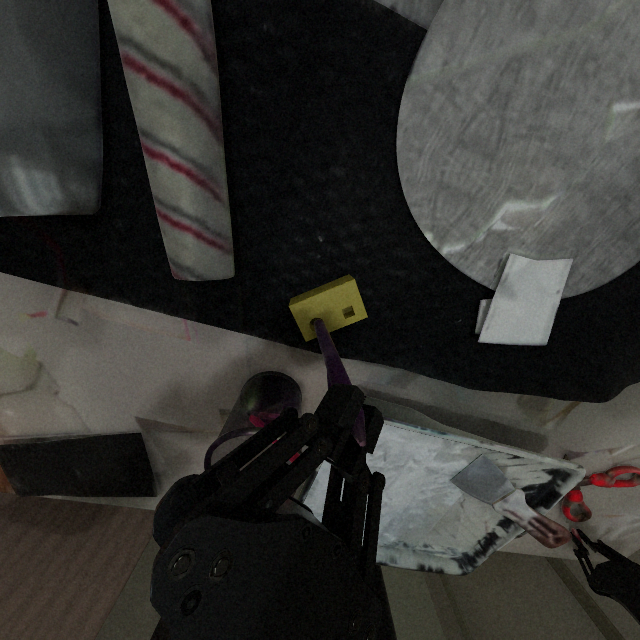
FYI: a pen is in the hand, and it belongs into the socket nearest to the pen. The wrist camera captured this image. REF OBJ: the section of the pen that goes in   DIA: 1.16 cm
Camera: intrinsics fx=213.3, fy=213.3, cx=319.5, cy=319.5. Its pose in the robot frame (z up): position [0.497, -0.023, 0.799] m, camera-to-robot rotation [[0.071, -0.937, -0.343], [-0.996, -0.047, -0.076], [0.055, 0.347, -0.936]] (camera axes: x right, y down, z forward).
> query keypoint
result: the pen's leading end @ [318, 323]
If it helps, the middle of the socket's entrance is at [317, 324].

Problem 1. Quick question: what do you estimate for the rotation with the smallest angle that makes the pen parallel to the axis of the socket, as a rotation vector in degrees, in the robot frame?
[-4, -1, 0]
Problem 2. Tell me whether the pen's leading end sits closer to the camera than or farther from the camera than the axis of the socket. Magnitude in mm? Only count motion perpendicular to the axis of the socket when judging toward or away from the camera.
Closer, 2.1 mm
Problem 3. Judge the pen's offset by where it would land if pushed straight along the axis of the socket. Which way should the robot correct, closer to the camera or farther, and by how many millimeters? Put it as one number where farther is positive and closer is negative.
+2.1 mm
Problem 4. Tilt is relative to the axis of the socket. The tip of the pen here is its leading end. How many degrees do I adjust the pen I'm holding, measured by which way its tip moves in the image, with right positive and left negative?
4°
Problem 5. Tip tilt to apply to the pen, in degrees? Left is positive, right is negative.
-4°
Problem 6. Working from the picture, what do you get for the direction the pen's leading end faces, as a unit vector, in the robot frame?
[-0.01, 0.07, -1.00]
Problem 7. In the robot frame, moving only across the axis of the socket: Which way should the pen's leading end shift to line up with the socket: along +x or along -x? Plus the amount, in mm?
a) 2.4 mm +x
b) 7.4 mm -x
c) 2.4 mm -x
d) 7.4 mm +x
c
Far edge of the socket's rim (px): [317, 332]
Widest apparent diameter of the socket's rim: 16 px
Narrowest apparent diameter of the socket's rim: 14 px
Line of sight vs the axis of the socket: 22°
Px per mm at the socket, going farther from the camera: 0.9
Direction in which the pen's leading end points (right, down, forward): [-0.12, -0.34, 0.93]
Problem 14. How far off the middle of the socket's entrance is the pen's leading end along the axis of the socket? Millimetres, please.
Can't tell exactly from this far: roughly 0 to 19 mm. A closer look would settle it.
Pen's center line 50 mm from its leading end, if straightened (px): [321, 345]
